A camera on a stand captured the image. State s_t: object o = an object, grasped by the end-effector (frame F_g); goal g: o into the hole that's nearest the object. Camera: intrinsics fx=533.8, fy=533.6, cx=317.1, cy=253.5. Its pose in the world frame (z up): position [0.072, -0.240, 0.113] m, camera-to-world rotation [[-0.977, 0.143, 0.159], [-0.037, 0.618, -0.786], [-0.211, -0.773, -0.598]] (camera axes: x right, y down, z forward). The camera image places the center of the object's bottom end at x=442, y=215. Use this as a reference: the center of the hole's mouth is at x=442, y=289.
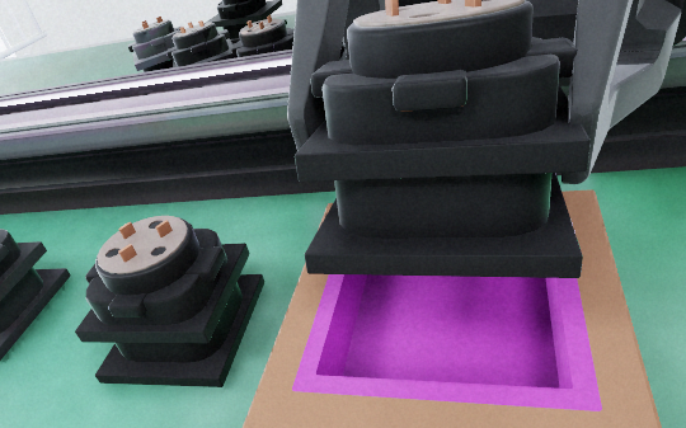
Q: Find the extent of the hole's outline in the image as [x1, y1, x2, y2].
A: [315, 219, 573, 389]
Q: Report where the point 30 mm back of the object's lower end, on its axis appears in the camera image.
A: x=437, y=47
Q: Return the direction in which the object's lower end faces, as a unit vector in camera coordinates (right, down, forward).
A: [0.14, 0.87, 0.47]
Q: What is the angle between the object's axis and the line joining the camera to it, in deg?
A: 65 degrees
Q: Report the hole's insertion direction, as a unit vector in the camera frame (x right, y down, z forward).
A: [0.21, 0.77, 0.60]
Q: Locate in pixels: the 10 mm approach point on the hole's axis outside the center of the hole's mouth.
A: x=438, y=251
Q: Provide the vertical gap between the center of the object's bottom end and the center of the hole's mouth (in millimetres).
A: 17.4 mm
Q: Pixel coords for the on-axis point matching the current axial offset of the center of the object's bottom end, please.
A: x=435, y=220
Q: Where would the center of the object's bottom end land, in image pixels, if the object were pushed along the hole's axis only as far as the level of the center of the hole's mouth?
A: x=448, y=284
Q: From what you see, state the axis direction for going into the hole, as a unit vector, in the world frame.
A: [0.00, 0.00, -1.00]
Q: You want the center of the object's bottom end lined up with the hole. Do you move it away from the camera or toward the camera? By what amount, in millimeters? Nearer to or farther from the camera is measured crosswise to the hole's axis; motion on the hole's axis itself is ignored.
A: toward, 1.5 mm
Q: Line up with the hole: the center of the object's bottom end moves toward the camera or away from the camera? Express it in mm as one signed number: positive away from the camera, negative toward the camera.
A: -1.5
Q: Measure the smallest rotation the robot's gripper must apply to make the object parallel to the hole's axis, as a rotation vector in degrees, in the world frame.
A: [-10, 4, 0]
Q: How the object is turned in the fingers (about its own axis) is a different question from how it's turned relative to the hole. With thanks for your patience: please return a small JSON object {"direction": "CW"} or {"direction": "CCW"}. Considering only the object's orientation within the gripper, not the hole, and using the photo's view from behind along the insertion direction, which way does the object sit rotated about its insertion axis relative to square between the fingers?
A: {"direction": "CCW"}
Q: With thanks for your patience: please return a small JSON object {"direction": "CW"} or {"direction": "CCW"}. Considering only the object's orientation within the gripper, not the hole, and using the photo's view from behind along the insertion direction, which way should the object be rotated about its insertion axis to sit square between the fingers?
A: {"direction": "CW"}
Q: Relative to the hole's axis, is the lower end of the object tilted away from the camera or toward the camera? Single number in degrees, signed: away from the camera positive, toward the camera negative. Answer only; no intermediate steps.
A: -10
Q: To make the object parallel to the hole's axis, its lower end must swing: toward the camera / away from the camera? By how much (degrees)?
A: away, 10 degrees
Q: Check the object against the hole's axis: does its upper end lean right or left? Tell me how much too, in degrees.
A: right, 3 degrees
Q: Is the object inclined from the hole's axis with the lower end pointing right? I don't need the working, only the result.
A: no
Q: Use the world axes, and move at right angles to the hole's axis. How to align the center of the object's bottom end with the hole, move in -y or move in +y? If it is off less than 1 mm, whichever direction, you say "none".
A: +y
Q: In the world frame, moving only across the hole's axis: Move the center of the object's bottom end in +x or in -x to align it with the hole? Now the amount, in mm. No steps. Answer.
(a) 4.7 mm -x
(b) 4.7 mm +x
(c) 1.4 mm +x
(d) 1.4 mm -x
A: c
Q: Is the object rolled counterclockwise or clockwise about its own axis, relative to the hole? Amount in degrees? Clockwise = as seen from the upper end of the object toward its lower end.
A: 0 degrees
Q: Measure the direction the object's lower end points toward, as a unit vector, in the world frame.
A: [0.07, 0.17, -0.98]
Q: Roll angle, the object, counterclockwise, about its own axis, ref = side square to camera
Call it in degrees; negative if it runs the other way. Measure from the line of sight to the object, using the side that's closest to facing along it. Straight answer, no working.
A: -4
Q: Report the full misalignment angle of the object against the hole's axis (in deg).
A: 10 degrees
